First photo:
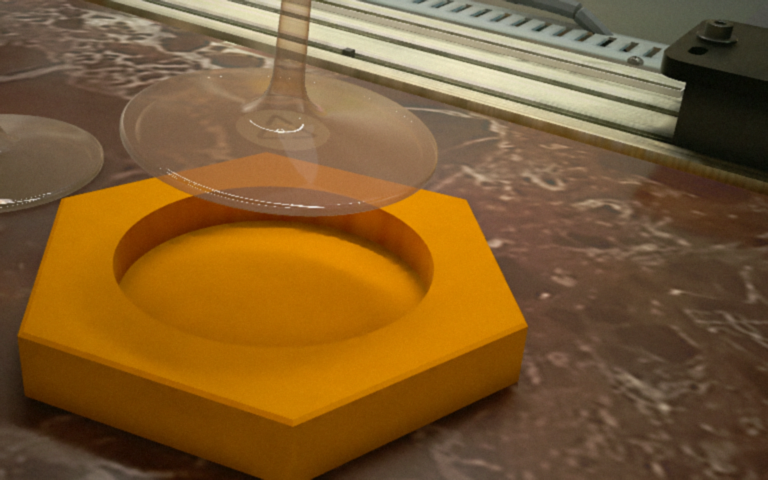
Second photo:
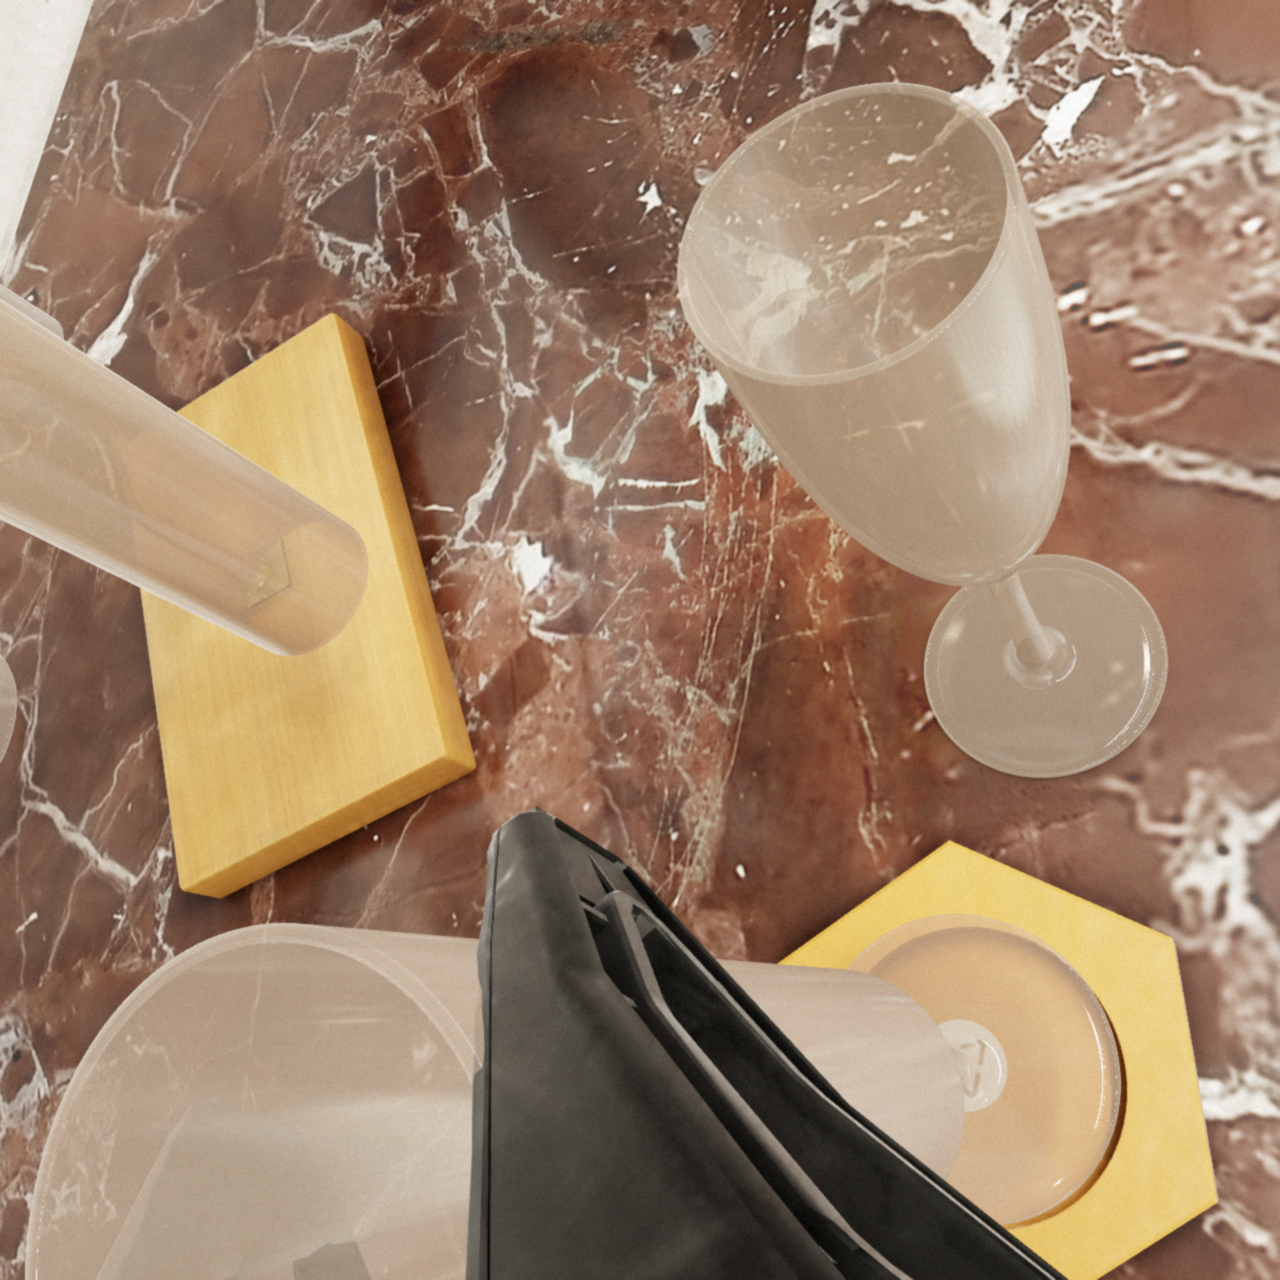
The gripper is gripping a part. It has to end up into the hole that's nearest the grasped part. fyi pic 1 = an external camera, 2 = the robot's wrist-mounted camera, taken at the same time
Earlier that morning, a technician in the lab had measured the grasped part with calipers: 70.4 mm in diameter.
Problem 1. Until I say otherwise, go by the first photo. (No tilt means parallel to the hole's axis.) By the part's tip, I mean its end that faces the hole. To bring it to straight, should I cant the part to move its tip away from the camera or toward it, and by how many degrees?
Tip toward the camera, 3°
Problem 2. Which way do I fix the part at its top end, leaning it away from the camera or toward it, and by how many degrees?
Away from the camera, 3°
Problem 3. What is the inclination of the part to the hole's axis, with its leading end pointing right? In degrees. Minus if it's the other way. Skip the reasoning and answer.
-4
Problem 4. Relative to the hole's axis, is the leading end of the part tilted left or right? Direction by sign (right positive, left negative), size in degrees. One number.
-4
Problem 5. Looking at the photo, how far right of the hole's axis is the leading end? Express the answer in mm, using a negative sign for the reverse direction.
0.6
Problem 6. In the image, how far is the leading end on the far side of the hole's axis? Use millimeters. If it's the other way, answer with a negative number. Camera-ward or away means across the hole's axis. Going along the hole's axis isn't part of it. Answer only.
3.2
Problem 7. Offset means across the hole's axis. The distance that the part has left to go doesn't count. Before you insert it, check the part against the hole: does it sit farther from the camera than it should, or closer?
Farther
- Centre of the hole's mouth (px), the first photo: [276, 255]
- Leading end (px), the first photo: [282, 137]
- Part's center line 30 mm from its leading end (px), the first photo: [295, 7]
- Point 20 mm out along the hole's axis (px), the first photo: [278, 178]
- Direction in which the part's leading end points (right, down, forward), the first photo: [-0.15, 0.85, 0.51]
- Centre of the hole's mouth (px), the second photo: [973, 1072]
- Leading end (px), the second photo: [963, 1064]
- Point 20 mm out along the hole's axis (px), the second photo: [958, 1070]
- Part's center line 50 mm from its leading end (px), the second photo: [915, 1077]
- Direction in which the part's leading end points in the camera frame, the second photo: [0.43, 0.25, 0.87]
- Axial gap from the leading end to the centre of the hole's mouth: 28.7 mm
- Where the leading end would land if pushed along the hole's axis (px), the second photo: [985, 1068]
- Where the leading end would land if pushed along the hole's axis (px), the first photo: [279, 248]
